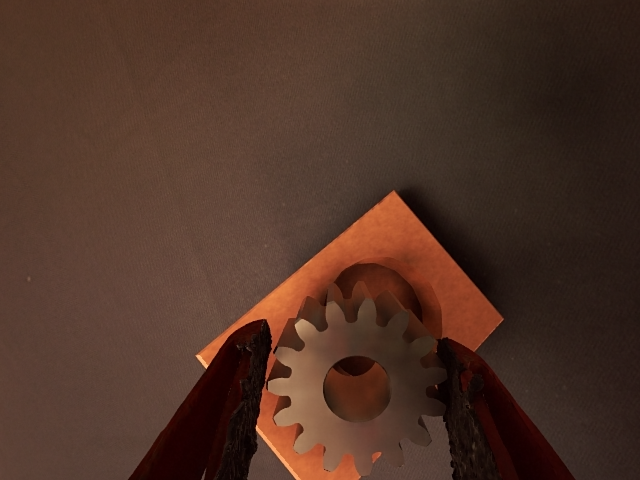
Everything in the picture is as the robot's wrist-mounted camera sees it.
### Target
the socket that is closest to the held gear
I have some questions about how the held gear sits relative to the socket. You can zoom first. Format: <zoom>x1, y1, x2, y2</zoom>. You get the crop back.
<zoom>120, 110, 490, 480</zoom>
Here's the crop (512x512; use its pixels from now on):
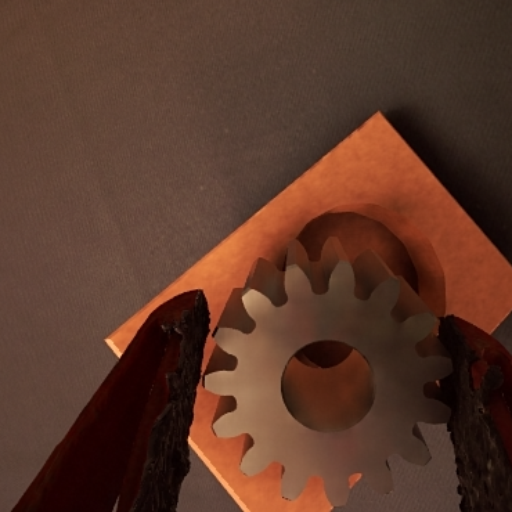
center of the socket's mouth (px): [365, 289]
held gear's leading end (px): [320, 333]
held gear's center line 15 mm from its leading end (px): [324, 361]
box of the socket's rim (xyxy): [279, 203, 445, 382]
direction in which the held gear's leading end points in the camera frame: [0.04, -0.06, 1.00]
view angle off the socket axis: 20°
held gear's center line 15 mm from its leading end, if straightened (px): [342, 340]
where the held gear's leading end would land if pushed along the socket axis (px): [307, 329]
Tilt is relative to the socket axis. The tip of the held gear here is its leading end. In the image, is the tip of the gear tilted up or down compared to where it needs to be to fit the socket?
up
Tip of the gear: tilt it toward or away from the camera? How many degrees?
Toward, 11°
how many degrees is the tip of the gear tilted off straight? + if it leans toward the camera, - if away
-11°
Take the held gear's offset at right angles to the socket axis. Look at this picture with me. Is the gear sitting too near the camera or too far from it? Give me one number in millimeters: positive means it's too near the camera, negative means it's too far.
+13.4 mm
